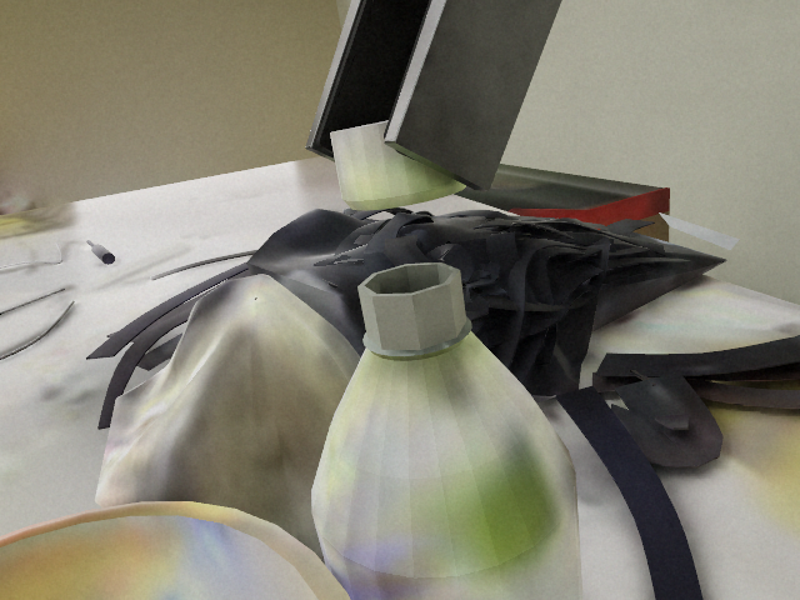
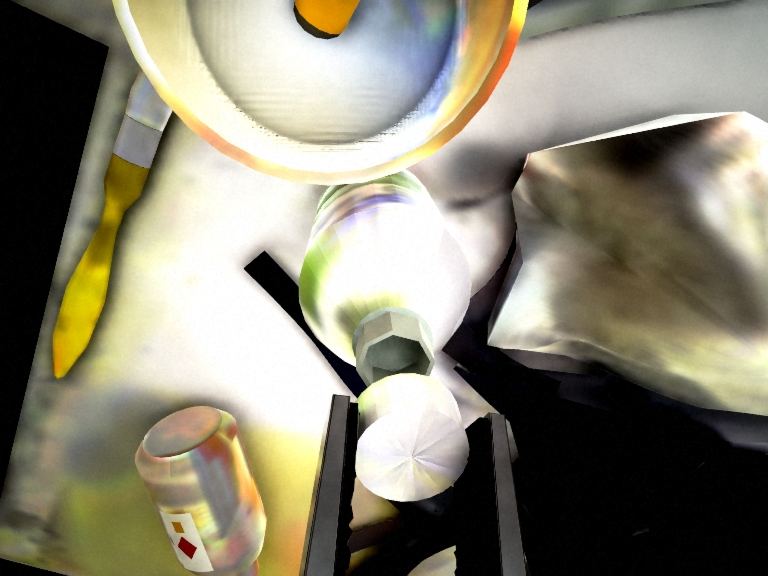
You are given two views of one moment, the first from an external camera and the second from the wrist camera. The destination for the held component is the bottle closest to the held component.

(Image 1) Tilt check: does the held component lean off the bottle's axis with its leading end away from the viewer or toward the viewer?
toward
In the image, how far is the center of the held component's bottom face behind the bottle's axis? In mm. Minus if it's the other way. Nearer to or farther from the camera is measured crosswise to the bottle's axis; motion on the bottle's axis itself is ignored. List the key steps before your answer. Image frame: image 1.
Image 1: leading end at (408, 196), bottle at (408, 278)
Image 2: leading end at (403, 414), bottle at (395, 365)
Let g be the gap along the axis, d the offset away from image 1's camera, and s the offset to the right in image 1
s ≈ 2.6 mm
In image 1 it looks 18.0 mm out along the axis: 0.95 g + 0.31 d = 18.0
In image 2 it looks 0.5 mm across the axis (right is positive): 0.67 d - 0.74 s = 0.5
Solving: g = 17.8 mm, d = 3.6 mm
Answer: 3.6
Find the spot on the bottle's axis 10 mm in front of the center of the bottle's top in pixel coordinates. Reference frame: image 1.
(402, 235)
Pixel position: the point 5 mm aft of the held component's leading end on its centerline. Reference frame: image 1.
(404, 173)
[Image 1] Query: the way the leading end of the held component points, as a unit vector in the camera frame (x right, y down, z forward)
[0.18, 0.93, 0.32]
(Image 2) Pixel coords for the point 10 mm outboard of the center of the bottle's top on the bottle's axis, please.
(397, 384)
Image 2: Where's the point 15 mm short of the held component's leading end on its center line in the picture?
(411, 453)
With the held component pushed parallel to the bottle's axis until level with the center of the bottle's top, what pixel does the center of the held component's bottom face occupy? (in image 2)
(398, 377)
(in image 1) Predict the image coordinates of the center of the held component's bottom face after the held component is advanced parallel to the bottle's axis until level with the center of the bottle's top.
(419, 271)
